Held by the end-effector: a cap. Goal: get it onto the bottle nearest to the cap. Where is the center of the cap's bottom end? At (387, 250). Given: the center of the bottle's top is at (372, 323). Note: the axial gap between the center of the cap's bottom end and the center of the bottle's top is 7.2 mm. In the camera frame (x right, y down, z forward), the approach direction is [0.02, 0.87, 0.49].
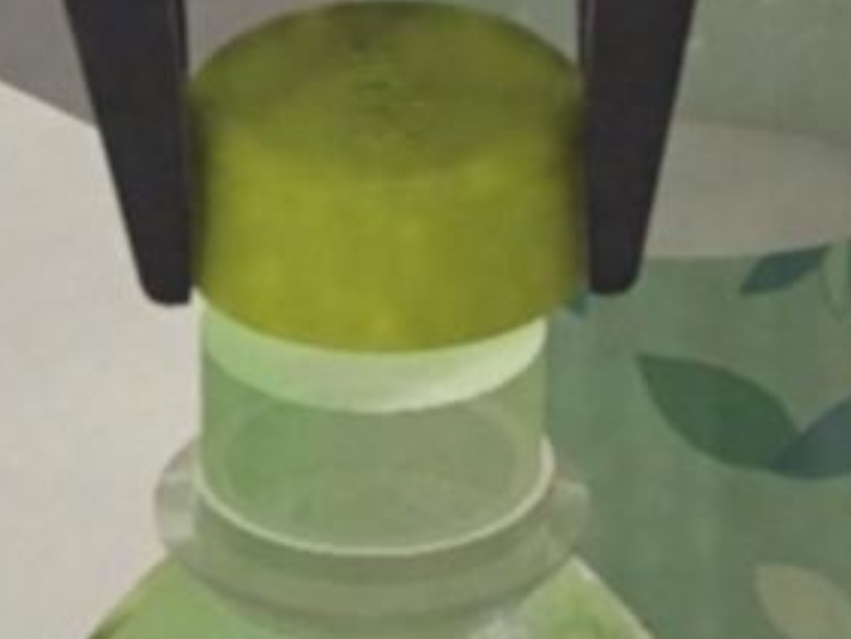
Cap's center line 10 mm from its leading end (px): (385, 131)
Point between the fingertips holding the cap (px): (389, 275)
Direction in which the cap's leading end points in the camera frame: [0.03, 0.87, 0.49]
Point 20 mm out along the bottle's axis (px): (371, 85)
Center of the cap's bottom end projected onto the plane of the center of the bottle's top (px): (387, 334)
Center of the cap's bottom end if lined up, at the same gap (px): (371, 238)

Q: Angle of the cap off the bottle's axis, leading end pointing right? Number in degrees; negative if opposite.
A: 1

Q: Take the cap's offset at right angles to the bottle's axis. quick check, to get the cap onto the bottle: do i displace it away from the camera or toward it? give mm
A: away from the camera, 2 mm

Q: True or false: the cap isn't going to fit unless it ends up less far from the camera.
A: False

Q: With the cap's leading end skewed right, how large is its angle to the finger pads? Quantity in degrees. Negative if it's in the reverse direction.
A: -1
